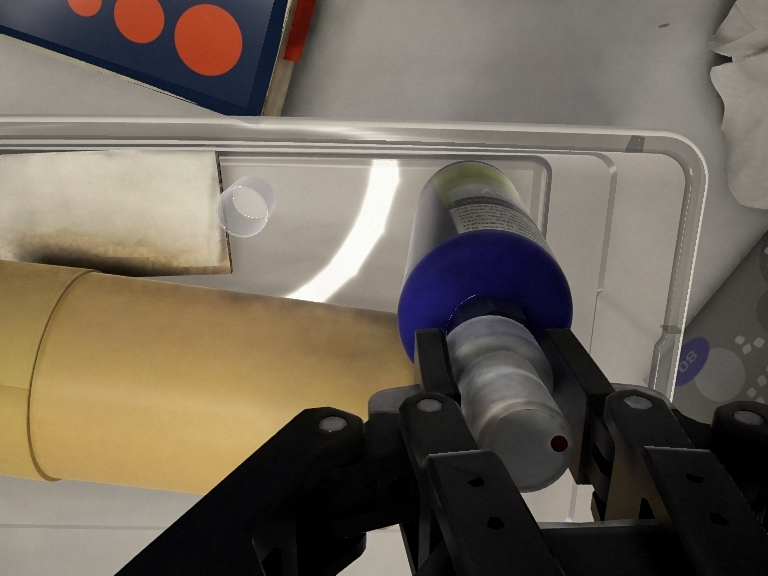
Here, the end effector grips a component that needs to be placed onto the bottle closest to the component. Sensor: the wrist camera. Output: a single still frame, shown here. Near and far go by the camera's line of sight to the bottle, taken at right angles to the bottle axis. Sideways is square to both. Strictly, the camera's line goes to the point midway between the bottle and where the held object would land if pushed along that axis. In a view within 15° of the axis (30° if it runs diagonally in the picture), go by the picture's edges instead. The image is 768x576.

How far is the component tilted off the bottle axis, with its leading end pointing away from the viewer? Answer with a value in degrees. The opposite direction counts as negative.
6
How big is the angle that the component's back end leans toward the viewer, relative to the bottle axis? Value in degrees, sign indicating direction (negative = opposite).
6
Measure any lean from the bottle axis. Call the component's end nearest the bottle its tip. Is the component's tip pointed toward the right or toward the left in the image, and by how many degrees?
Toward the left, 4°
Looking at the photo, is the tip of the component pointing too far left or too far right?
It's pointing too far left.
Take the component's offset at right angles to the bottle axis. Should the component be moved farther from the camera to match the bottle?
No
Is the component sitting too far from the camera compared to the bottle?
Yes
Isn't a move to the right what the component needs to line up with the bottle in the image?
Yes
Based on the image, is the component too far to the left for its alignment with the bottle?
Yes
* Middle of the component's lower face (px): [488, 366]
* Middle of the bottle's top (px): [495, 350]
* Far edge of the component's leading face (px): [506, 413]
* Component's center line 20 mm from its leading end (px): [504, 395]
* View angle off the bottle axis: 26°
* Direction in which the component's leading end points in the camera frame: [-0.03, -0.21, 0.98]
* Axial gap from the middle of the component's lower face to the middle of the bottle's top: 2.2 mm
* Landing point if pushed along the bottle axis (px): [487, 363]
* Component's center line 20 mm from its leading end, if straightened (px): [501, 404]
